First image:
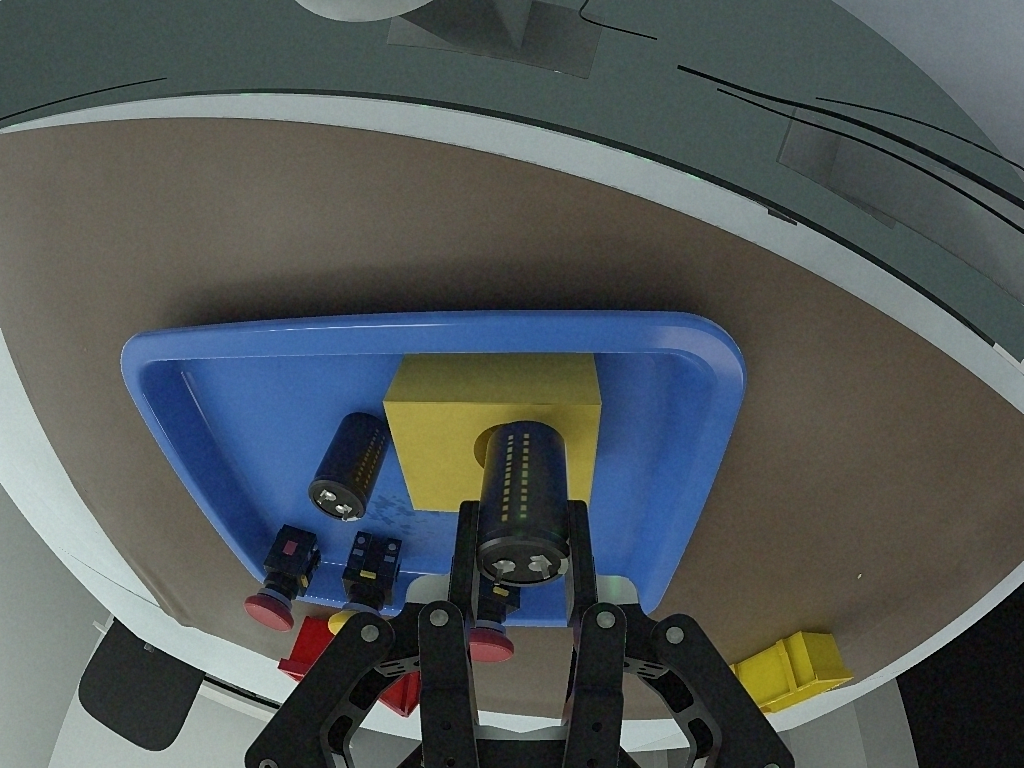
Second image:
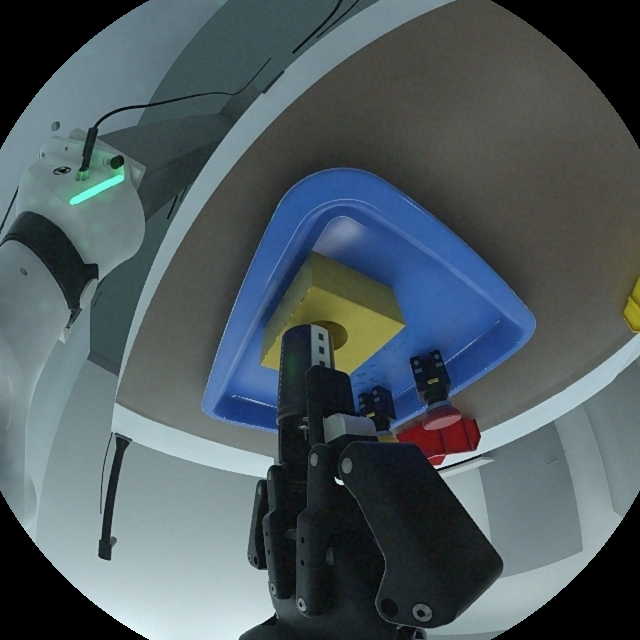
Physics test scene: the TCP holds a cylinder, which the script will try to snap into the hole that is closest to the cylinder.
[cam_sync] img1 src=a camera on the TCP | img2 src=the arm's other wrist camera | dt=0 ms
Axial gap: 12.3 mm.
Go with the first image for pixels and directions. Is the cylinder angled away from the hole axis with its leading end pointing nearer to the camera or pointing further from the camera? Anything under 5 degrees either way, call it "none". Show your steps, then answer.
Leading end at (526, 448)
50 mm back along its center line: (522, 560)
If it were straight, that would be at (520, 559)
The difference has a component of 0.3 px further from the camera
At about 1.65 px/mm, that's 0.3 / 1.65 = 0.2 mm
Its tail end leans asin(0.2 / 50) = 0° that way
=> none
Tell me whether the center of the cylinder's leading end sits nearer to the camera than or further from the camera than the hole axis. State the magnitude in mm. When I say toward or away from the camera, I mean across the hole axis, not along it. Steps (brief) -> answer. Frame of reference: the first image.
The first image: leading end at (526, 448), hole at (512, 453)
The second image: leading end at (307, 340), hole at (322, 337)
Let g be the gap along the axis, d the offset away from the first image's camera, and s the offset to the right in the first image
s ≈ 5.5 mm
In the first image it looks -2.1 mm out along the axis: 0.71 g + 0.71 d - 0.01 s = -2.1
In the second image it looks -9.1 mm across the axis (right is positive): 0.82 d + 0.58 s = -9.1
Solving: g = 12.1 mm, d = -15.0 mm
=> 15.0 mm nearer
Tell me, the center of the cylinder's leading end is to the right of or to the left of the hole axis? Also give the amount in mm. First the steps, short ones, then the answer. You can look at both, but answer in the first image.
Leading end at (526, 448), hole at (512, 453)
Gap along the axis ≈ 12.3 mm
Pushed straight in, it lands at (527, 427)
Its miss has a component of 13.1 px to the right
Scale that way ≈ 2.4 px/mm
Offset = 13.1 / 2.4 = 5.5 mm
=> 5.5 mm right
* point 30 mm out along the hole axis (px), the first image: (508, 507)
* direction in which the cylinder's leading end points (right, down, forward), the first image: [0.05, -0.59, 0.81]
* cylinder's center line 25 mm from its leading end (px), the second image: (307, 376)
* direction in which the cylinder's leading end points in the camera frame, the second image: [-0.03, -0.72, 0.69]
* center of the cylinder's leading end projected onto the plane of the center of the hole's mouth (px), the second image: (307, 325)
